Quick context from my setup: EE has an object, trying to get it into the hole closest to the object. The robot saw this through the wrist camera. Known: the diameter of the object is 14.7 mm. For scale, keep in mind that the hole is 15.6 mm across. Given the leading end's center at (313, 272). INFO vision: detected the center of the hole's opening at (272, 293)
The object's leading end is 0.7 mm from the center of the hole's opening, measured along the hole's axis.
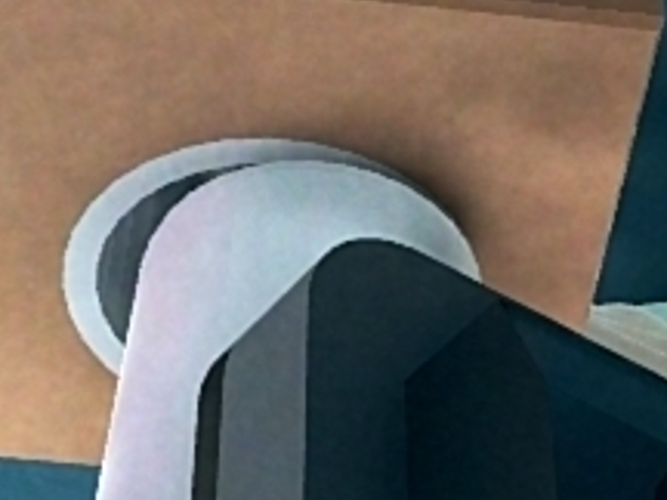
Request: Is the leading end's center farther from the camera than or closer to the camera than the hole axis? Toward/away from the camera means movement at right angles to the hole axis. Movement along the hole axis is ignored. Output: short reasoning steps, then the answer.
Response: Leading end at (313, 272), hole at (272, 293)
Gap along the axis ≈ 0.7 mm
Pushed straight in, it lands at (314, 261)
Its miss has a component of 34.7 px closer to the camera
Scale that way ≈ 15.8 px/mm
Offset = 34.7 / 15.8 = 2.2 mm
=> closer

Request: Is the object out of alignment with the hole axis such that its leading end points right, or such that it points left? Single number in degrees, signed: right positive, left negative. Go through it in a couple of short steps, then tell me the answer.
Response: Leading end at (313, 272)
10 mm back along its center line: (294, 448)
If it were straight, that would be at (300, 450)
The difference has a component of 6.4 px left
At about 24.89 px/mm, that's 6.4 / 24.89 = 0.3 mm
Its back end leans asin(0.3 / 10) = 2° that way, so its leading end points right
=> 2

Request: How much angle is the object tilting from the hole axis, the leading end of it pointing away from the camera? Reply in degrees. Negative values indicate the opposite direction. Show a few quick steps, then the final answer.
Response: Leading end at (313, 272)
10 mm back along its center line: (294, 448)
If it were straight, that would be at (300, 450)
The difference has a component of 1.3 px closer to the camera
At about 16.11 px/mm, that's 1.3 / 16.11 = 0.1 mm
Its back end leans asin(0.1 / 10) = 1° that way, so its leading end points farther from the camera
=> 1
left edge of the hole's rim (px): (95, 279)
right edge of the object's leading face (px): (481, 287)
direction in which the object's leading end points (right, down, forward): [0.03, -0.65, 0.76]
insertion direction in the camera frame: [0.00, -0.65, 0.76]
